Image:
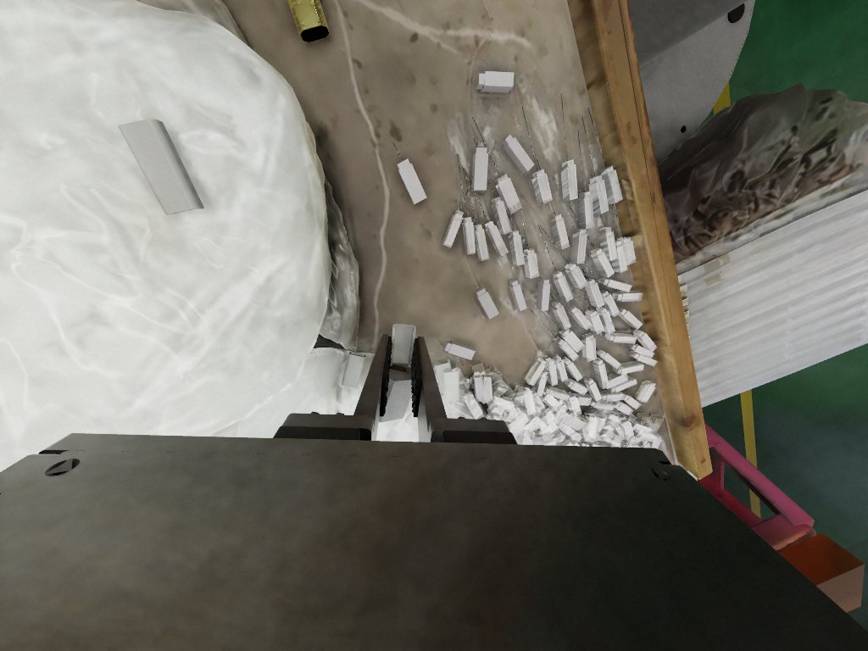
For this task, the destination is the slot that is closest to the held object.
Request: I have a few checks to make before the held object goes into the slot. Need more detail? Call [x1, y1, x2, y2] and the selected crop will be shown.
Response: [360, 300, 460, 400]
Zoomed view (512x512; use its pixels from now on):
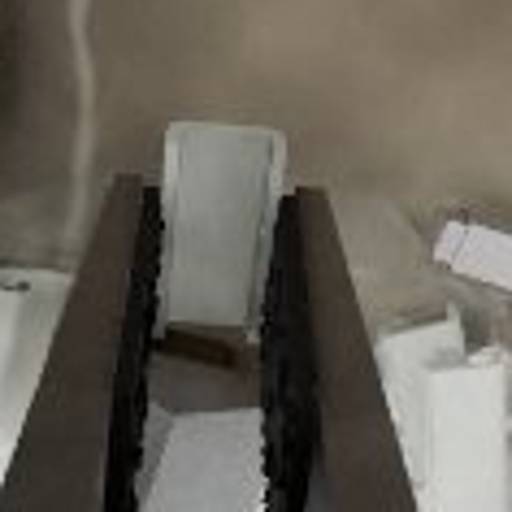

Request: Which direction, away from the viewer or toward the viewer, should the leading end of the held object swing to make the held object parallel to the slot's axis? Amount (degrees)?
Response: Toward, 17°

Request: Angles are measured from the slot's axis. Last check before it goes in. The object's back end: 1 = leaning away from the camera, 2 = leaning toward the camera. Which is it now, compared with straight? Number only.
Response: 2

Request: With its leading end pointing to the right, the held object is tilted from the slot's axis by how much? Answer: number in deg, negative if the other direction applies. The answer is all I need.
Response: 10

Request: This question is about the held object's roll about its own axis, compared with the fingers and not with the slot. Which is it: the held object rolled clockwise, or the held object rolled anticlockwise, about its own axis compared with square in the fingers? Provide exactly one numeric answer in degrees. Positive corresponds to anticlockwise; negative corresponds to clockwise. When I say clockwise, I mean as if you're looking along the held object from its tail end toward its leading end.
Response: 0

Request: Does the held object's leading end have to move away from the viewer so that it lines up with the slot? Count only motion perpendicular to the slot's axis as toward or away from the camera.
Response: Yes

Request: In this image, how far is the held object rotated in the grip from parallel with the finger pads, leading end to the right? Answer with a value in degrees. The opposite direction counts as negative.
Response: 0

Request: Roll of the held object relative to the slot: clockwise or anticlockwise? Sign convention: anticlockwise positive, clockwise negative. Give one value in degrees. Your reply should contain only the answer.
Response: 0

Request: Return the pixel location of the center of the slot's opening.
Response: [177, 343]

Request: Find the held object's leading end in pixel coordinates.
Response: [206, 327]

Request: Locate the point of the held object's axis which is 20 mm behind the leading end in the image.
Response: [218, 210]

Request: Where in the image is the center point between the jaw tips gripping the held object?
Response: [213, 267]

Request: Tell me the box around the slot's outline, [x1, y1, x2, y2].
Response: [118, 321, 235, 370]

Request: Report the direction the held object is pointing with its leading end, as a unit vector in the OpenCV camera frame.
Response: [-0.15, 0.81, 0.57]

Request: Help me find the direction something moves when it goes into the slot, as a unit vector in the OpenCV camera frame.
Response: [-0.33, 0.90, 0.30]

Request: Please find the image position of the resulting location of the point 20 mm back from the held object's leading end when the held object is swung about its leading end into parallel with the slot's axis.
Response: [252, 194]

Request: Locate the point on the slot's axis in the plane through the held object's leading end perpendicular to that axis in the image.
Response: [188, 313]
